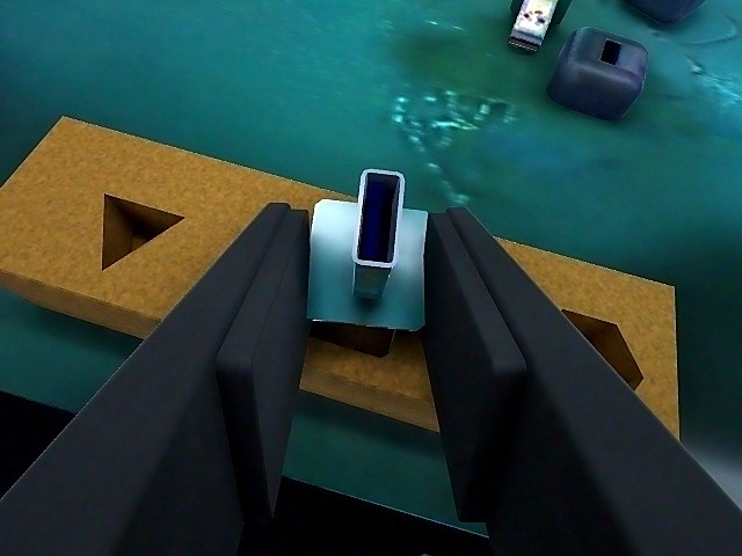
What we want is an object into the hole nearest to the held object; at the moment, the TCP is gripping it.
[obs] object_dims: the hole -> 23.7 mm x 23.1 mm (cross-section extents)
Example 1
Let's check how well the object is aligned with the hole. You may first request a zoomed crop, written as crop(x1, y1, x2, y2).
crop(220, 150, 530, 460)
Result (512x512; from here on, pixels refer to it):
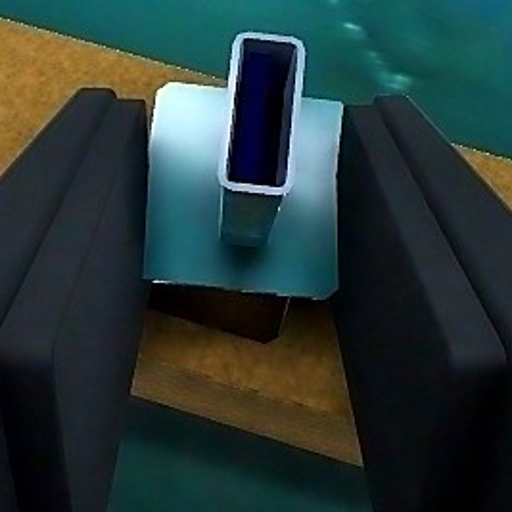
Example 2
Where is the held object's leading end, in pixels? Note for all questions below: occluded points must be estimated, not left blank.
(244, 192)
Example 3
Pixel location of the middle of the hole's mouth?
(214, 233)
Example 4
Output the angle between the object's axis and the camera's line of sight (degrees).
17.0°
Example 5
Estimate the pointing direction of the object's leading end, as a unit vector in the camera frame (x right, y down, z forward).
[-0.06, 0.26, 0.96]
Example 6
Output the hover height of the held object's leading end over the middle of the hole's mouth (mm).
12.3 mm
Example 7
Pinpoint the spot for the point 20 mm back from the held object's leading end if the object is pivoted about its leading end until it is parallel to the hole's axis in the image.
(256, 86)
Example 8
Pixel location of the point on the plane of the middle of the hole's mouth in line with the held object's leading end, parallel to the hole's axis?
(239, 236)
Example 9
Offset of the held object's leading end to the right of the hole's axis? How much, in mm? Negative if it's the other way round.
3.3
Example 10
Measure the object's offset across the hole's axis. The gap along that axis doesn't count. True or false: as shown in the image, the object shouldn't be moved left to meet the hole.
False
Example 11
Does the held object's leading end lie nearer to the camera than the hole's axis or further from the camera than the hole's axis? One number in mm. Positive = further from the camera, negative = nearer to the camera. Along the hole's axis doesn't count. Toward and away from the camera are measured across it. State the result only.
-0.1
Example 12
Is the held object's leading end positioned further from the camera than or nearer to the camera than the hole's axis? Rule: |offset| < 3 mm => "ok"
ok
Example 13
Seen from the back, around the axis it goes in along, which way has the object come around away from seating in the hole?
Counterclockwise
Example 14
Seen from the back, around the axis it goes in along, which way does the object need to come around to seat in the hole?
Clockwise
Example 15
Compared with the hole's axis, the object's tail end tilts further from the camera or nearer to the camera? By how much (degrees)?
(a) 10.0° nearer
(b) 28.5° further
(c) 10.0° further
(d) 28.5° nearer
a
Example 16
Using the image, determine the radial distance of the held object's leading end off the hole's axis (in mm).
3.3 mm
